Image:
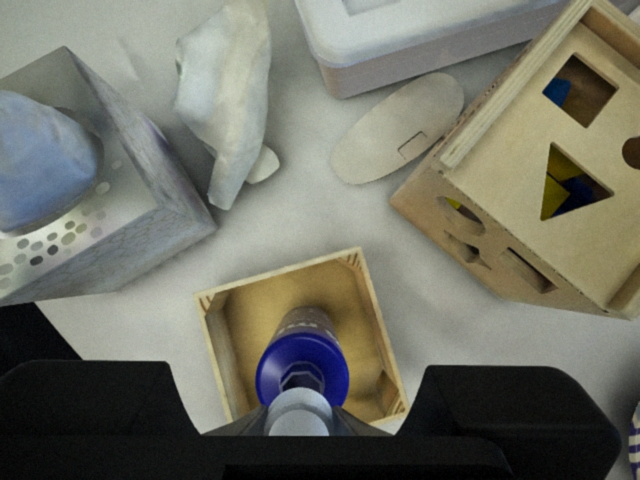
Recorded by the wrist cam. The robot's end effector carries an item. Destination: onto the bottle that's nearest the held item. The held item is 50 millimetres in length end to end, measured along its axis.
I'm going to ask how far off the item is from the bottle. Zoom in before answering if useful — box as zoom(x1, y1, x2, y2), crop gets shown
zoom(200, 330, 350, 480)
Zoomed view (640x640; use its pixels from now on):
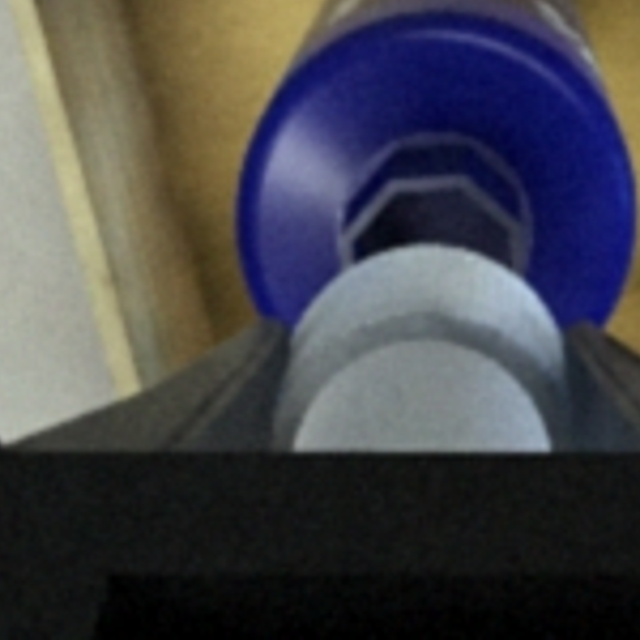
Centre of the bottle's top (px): (432, 271)
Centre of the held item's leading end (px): (425, 394)
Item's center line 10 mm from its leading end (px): (423, 440)
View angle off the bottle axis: 18°
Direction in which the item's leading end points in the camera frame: [-0.03, 0.08, 1.00]
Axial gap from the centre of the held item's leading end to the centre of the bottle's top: 28.0 mm
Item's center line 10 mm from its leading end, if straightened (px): (422, 441)
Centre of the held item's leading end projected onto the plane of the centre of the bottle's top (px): (432, 290)
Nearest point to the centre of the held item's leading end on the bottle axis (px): (425, 371)
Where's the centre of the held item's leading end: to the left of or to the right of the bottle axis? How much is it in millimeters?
Right, 0.2 mm
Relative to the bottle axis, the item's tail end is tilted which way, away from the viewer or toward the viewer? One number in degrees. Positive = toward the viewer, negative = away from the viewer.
1
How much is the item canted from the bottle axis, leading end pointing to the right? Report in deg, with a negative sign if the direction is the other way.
0
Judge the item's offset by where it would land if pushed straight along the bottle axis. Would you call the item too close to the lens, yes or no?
No
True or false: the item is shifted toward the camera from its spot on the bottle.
False
